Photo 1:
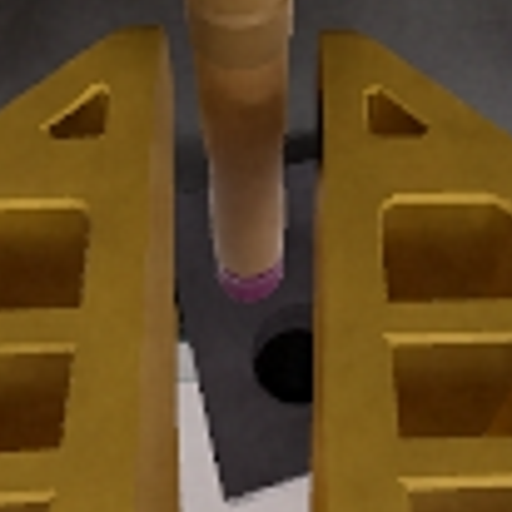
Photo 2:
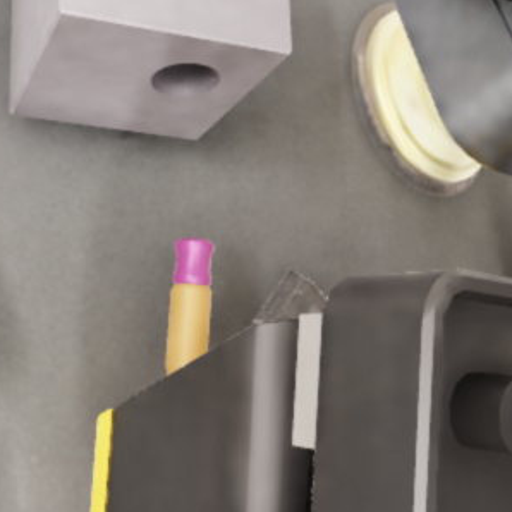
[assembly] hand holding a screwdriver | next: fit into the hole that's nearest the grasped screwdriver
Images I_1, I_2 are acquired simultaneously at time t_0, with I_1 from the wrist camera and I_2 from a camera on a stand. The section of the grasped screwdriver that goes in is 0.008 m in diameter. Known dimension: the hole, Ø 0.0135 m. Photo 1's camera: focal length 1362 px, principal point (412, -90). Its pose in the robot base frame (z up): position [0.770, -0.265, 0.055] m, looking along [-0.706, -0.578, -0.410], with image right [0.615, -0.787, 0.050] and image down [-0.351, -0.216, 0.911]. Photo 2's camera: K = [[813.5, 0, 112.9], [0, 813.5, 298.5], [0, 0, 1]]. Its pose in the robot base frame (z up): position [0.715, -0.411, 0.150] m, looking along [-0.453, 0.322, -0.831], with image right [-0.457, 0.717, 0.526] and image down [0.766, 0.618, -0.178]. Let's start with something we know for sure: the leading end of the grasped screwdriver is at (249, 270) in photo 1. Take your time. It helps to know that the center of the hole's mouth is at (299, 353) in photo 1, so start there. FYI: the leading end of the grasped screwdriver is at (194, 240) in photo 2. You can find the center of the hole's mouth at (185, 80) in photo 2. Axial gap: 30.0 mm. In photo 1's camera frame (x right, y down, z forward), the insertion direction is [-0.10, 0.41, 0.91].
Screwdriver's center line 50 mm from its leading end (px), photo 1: (242, 92)
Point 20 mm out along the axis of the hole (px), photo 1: (303, 335)
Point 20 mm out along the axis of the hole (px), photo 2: (187, 177)
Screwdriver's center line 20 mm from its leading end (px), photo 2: (187, 341)
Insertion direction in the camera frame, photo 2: [0.00, -0.98, 0.21]
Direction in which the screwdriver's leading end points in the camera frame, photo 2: [0.08, -0.99, 0.08]
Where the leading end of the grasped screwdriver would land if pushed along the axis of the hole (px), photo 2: (191, 100)
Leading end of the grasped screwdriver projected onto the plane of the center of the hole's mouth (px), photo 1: (252, 307)
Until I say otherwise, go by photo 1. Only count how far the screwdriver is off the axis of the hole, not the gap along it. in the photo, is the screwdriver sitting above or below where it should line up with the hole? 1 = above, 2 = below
1
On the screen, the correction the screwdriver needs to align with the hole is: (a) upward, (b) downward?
(b) downward
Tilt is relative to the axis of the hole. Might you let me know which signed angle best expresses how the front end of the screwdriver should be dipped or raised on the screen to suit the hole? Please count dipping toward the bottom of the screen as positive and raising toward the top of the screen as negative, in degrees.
-9°
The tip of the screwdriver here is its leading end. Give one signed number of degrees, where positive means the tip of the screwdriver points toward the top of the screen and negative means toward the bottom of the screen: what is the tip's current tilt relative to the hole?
-9
